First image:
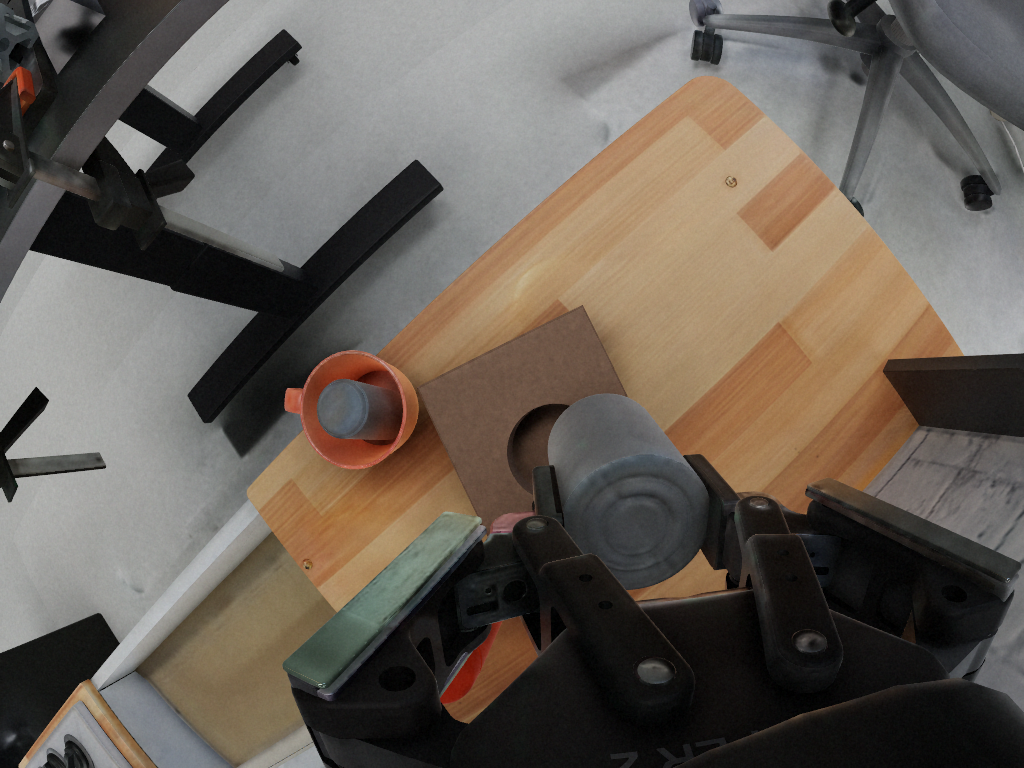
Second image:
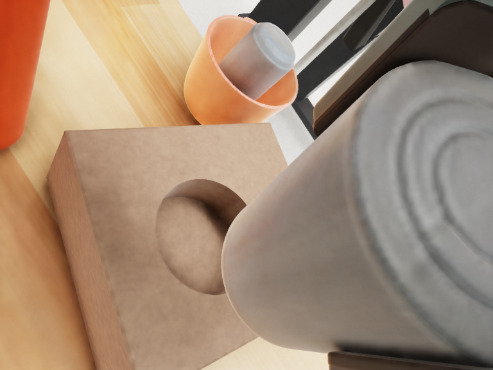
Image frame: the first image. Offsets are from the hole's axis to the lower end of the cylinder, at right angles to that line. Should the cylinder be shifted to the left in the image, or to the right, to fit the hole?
It should be shifted to the left.

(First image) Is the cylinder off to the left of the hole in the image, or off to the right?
It's off to the right.

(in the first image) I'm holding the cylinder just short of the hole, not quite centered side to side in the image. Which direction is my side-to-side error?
Rightward.

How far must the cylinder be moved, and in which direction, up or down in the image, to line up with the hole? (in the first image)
6.3 mm down

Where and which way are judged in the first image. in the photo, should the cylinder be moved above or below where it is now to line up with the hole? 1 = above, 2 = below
2

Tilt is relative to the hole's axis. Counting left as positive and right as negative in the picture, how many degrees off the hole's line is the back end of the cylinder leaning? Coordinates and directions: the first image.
-6°

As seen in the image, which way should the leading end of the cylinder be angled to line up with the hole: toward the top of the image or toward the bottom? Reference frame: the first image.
bottom

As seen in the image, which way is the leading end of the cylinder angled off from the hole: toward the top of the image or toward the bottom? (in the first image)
top
